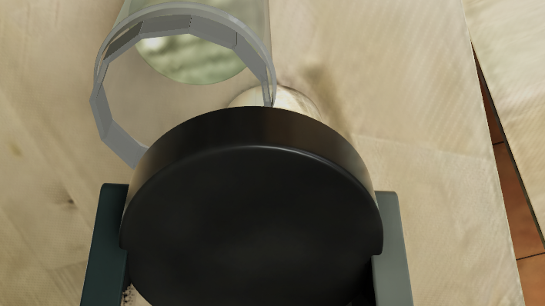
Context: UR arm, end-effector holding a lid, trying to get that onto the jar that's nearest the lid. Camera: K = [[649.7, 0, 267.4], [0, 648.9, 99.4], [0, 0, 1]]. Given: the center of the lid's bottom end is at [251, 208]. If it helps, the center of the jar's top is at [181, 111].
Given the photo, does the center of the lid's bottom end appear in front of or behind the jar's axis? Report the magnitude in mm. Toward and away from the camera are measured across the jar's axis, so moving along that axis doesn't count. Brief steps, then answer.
Leading end at [251, 208], jar at [181, 111]
Gap along the axis ≈ 31.5 mm
Pushed straight on, it lands at [251, 125]
Its miss has a component of 8.1 px away from the viewer
Scale that way ≈ 3.44 px/mm
Offset = 8.1 / 3.44 = 2.4 mm
Answer: 2.4 mm behind
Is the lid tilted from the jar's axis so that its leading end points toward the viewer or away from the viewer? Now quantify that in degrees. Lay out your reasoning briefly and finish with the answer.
Leading end at [251, 208]
10 mm back along its center line: [251, 242]
If it were straight, that would be at [251, 241]
The difference has a component of 0.9 px away from the viewer
At about 3.9 px/mm, that's 0.9 / 3.9 = 0.2 mm
Its back end leans asin(0.2 / 10) = 1° that way, so its leading end points toward the viewer
Answer: 1 degree toward
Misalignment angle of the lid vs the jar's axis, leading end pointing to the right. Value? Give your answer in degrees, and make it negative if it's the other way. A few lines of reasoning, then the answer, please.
Leading end at [251, 208]
10 mm back along its center line: [251, 242]
If it were straight, that would be at [251, 241]
The difference has a component of 1.0 px to the right
At about 5.17 px/mm, that's 1.0 / 5.17 = 0.2 mm
Its back end leans asin(0.2 / 10) = 1° that way, so its leading end points to the left
Answer: -1
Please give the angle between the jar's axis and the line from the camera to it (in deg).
32
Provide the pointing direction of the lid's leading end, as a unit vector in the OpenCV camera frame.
[-0.03, -0.53, 0.85]
